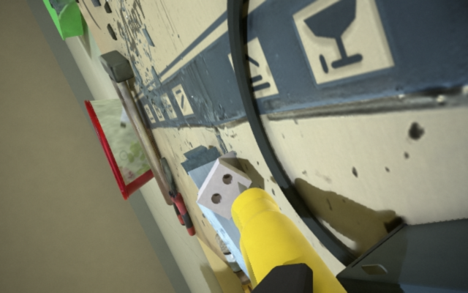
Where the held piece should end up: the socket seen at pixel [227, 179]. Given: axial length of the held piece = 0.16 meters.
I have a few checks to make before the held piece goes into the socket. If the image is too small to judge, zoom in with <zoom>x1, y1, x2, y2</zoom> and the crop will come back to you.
<zoom>180, 120, 280, 220</zoom>
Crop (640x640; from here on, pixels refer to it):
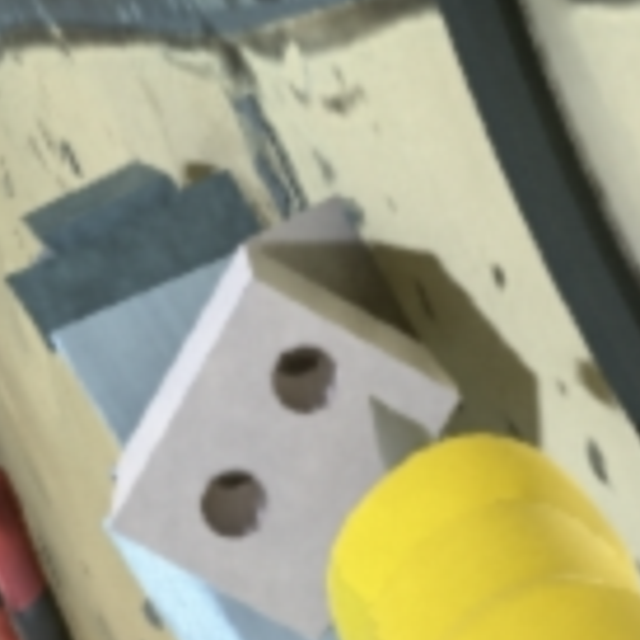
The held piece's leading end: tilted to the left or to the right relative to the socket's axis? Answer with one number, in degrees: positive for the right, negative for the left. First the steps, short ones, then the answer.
Leading end at [388, 414]
50 mm back along its center line: [477, 584]
If it were straight, that would be at [443, 514]
The difference has a component of 35.3 px to the right
At about 11.29 px/mm, that's 35.3 / 11.29 = 3.1 mm
Its tail end leans asin(3.1 / 50) = 4° that way, so its leading end points to the left
=> -4
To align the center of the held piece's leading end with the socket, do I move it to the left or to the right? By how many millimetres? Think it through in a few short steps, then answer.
Leading end at [388, 414], socket at [305, 379]
Gap along the axis ≈ 26.6 mm
Pushed straight in, it lands at [367, 376]
Its miss has a component of 61.7 px to the right
Scale that way ≈ 8.05 px/mm
Offset = 61.7 / 8.05 = 7.7 mm
=> 7.7 mm left
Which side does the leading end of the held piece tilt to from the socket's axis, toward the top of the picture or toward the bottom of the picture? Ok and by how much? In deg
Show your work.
Leading end at [388, 414]
50 mm back along its center line: [477, 584]
If it were straight, that would be at [443, 514]
The difference has a component of 73.0 px toward the bottom of the picture
At about 11.31 px/mm, that's 73.0 / 11.31 = 6.5 mm
Its tail end leans asin(6.5 / 50) = 7° that way, so its leading end points toward the top of the picture
=> 7° up
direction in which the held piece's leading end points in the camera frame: [-0.14, -0.19, 0.97]
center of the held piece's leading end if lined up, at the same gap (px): [319, 417]
